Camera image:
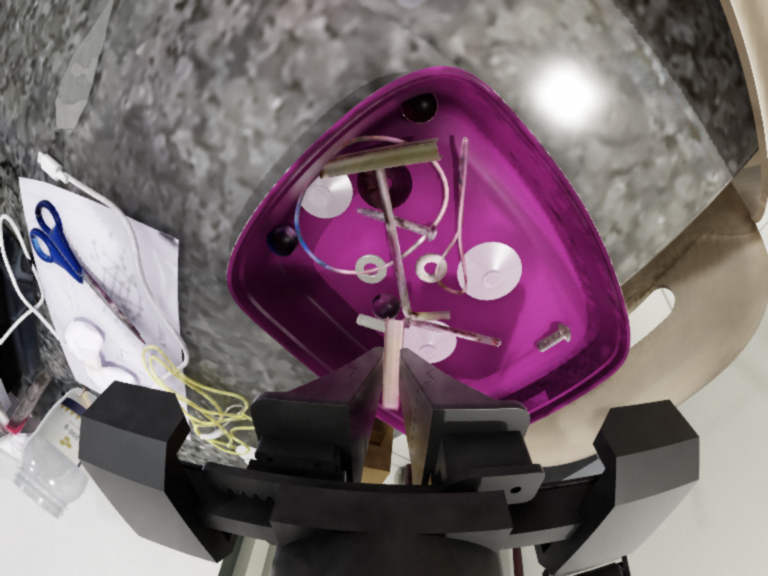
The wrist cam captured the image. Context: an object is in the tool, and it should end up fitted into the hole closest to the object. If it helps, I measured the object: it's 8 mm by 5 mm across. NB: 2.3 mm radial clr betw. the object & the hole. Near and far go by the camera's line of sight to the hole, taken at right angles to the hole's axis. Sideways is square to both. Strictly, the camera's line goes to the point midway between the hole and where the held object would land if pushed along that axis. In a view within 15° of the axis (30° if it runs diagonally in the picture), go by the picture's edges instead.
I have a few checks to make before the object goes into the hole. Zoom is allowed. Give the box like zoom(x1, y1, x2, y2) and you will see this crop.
zoom(310, 330, 450, 470)
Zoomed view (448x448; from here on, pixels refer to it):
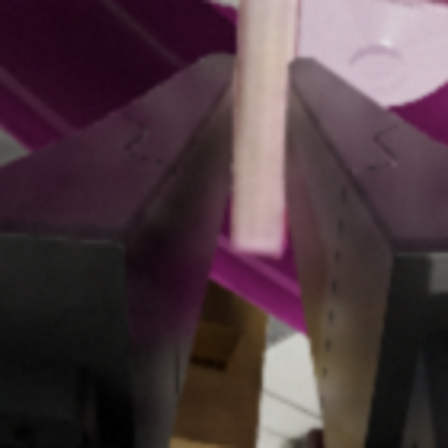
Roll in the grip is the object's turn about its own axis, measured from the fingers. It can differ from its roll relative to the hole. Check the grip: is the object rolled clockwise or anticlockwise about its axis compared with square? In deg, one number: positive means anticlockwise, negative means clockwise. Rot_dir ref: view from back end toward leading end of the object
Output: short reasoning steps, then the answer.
Across its leading end, its midline runs from x=233, y=244 to x=283, y=252
Square in the fingers, that would run from x=232, y=247 to x=284, y=249
So it's rolled about 14° clockwise
Answer: -14
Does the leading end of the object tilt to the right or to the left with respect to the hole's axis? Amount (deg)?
right, 20°
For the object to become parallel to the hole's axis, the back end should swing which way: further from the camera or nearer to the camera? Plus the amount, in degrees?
nearer, 17°
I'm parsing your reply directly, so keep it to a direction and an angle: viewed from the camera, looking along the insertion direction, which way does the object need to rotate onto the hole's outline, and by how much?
counterclockwise 14°
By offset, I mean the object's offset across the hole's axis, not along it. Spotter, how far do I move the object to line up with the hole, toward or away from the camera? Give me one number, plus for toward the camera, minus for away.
-2.1 mm
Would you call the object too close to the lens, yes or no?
Yes
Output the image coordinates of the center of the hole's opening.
x=208, y=344
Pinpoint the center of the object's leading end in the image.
x=258, y=248
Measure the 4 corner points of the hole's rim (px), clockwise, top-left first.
x=177, y=314, x=244, y=330, x=240, y=374, x=170, y=359
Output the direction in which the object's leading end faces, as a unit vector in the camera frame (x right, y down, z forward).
[-0.03, 0.98, 0.19]
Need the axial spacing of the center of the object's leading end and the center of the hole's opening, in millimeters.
32.9 mm
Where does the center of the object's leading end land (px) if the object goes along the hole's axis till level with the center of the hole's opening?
x=204, y=353
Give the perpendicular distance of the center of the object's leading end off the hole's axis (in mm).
2.1 mm
